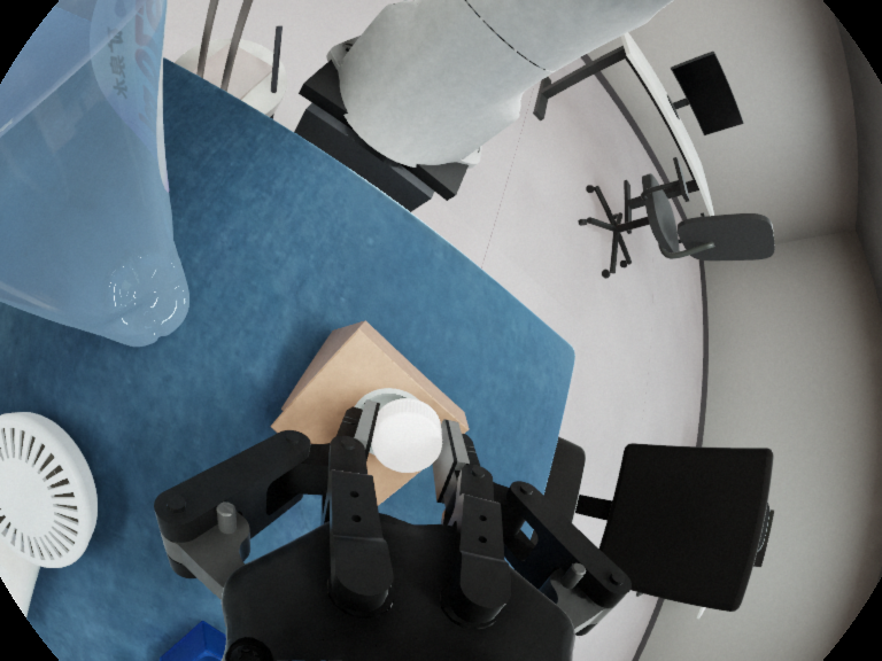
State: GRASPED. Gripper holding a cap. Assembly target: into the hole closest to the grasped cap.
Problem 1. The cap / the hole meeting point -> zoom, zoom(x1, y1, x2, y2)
zoom(300, 310, 500, 510)
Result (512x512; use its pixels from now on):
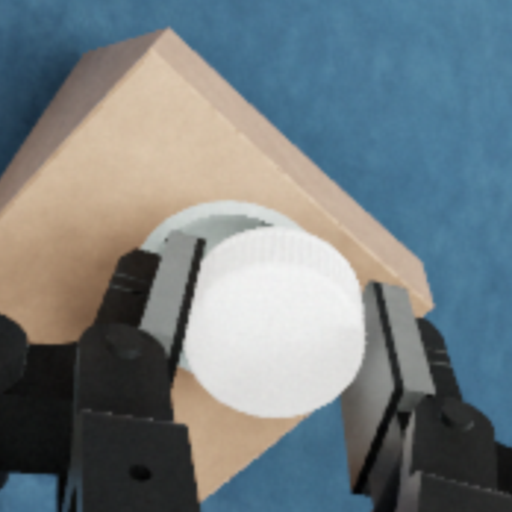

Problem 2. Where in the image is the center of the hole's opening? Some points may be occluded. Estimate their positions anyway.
[232, 296]

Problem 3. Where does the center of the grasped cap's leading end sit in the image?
[274, 306]

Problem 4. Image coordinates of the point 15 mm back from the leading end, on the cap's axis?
[274, 346]

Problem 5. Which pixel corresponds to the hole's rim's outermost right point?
[320, 307]

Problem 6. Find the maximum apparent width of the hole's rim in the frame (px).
177 px

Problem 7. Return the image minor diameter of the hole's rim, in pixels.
155 px

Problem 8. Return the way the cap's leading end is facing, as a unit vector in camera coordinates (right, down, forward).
[-0.08, -0.19, 0.98]

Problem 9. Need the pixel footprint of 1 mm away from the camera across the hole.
4.2

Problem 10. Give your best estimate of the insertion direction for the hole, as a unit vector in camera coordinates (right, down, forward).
[-0.06, -0.20, 0.98]

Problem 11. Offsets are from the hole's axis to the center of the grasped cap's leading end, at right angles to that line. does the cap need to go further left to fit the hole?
yes

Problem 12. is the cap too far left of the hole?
no

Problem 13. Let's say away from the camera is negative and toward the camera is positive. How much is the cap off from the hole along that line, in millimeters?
+10 mm

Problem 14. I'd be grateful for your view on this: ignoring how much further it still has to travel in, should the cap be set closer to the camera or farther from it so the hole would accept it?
farther

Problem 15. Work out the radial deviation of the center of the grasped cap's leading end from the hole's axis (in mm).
13 mm

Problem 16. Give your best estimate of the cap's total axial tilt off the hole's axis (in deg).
2°
